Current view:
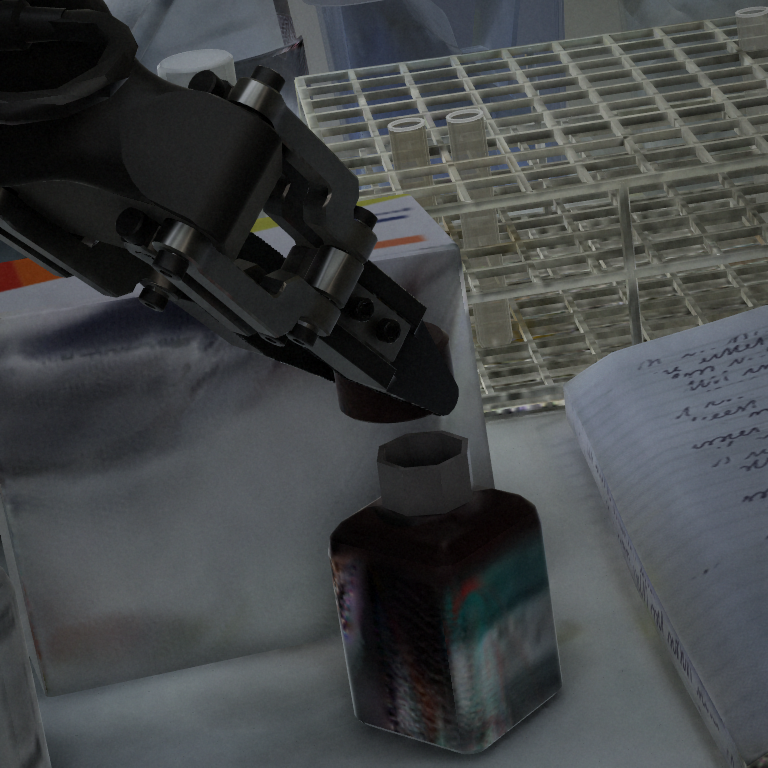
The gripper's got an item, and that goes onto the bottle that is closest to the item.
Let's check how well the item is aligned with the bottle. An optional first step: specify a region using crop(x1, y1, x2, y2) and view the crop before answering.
crop(280, 310, 490, 520)
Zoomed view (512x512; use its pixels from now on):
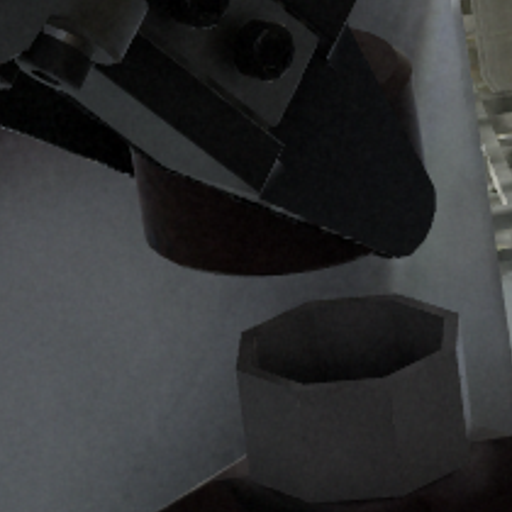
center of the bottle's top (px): [349, 341]
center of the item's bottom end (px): [288, 221]
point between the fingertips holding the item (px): [322, 203]
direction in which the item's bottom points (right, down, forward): [0.12, 0.92, 0.38]
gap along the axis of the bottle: 11.9 mm

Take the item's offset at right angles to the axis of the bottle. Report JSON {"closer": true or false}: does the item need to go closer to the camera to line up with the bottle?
{"closer": true}

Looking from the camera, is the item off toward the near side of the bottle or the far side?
Far side
